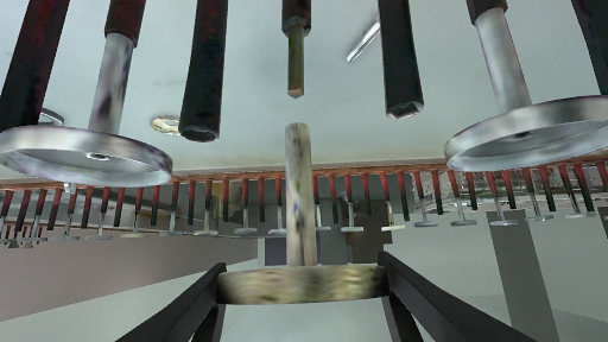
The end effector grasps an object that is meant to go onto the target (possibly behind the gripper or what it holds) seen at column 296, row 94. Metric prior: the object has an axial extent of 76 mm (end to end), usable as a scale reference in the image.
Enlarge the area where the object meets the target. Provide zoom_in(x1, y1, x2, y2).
zoom_in(250, 50, 380, 180)
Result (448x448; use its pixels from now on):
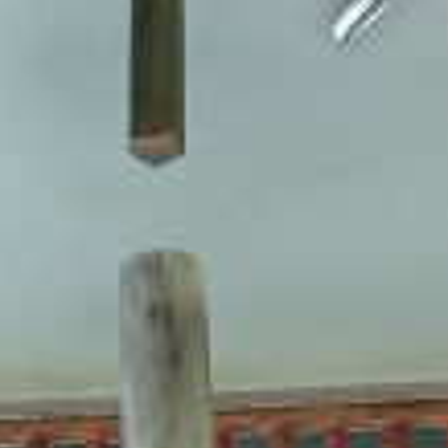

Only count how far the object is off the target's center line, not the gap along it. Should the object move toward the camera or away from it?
toward

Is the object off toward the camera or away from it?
away

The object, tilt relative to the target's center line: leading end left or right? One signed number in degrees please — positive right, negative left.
-0.2

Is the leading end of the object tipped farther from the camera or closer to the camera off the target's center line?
farther

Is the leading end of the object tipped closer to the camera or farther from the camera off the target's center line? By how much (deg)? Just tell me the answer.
farther, 7.5°
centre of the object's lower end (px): (162, 272)
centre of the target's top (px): (157, 152)
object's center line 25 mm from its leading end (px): (167, 430)
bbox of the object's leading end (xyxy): [119, 248, 204, 294]
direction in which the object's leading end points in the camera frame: [-0.04, -0.92, 0.40]
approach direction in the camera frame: [-0.04, -0.96, 0.27]

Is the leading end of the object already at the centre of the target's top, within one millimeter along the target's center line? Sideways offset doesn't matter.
no
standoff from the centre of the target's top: 15 mm
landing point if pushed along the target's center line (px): (159, 179)
